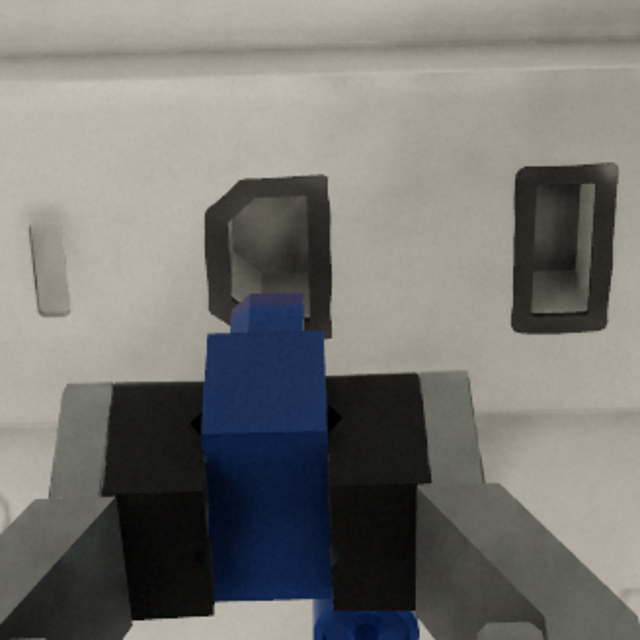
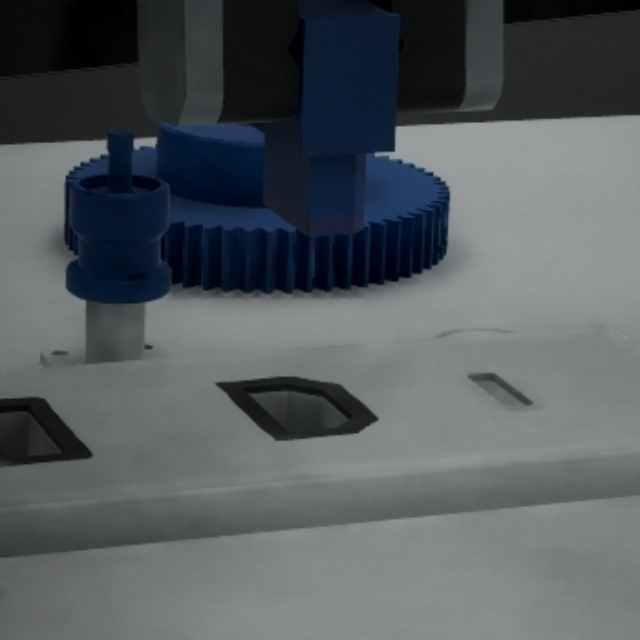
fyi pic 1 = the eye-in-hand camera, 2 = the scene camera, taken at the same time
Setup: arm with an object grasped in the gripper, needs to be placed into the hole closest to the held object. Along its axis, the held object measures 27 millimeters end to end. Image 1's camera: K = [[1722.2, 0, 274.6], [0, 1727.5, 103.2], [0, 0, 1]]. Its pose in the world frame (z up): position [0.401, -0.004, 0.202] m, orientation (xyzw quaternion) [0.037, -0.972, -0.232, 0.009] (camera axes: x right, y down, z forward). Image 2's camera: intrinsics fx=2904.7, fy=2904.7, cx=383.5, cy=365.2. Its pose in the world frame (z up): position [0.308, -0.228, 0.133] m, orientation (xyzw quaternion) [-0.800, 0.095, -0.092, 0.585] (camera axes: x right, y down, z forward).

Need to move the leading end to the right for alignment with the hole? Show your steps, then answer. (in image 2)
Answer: Leading end at [315, 218], hole at [301, 406]
Gap along the axis ≈ 25.4 mm
Pushed straight in, it lands at [309, 414]
Its miss has a component of 8.1 px to the right
Scale that way ≈ 7.93 px/mm
Offset = 8.1 / 7.93 = 1.0 mm
Answer: No
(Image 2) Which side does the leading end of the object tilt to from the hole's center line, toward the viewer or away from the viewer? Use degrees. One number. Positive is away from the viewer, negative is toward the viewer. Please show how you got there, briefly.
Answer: If it were straight, the object would be seen about 75° from end-on
It's seen about 76° from end-on
Its tail end leans 76 - 75 = 1° away from the viewer, so its leading end points toward the viewer
Answer: -1
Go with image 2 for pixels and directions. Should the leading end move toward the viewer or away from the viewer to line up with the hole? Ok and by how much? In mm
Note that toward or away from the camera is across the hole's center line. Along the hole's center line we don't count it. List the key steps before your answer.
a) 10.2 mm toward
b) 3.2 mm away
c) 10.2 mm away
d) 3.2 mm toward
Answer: Image 2: leading end at [315, 218], hole at [301, 406]
Image 1: leading end at [269, 356], hole at [269, 261]
Let g be the gap along the axis, d the offset away from image 2's camera, and s the offset to the right in image 2
s ≈ 1.0 mm
In image 2 it looks 23.1 mm out along the axis: 0.95 g + 0.31 d = 23.1
In image 1 it looks 10.6 mm out along the axis: 0.53 g + 0.81 d - 0.26 s = 10.6
Solving: g = 25.4 mm, d = -3.2 mm
Answer: b
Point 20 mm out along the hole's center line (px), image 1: [268, 354]
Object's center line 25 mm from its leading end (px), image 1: [268, 507]
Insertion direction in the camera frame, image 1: [0.00, -0.45, 0.89]
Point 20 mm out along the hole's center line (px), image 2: [306, 253]
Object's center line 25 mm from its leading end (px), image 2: [320, 17]
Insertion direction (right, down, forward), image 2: [-0.04, 0.95, 0.30]
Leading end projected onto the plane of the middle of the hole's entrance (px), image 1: [269, 237]
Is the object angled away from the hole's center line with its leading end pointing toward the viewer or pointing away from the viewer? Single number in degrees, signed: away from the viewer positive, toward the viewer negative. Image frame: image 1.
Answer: -1
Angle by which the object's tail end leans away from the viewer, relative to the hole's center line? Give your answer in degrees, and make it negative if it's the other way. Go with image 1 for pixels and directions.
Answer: +1
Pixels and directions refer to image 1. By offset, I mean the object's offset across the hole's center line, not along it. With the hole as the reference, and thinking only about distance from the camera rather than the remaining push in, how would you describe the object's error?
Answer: Closer to the camera than the target
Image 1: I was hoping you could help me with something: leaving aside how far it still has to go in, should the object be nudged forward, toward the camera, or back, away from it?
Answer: back
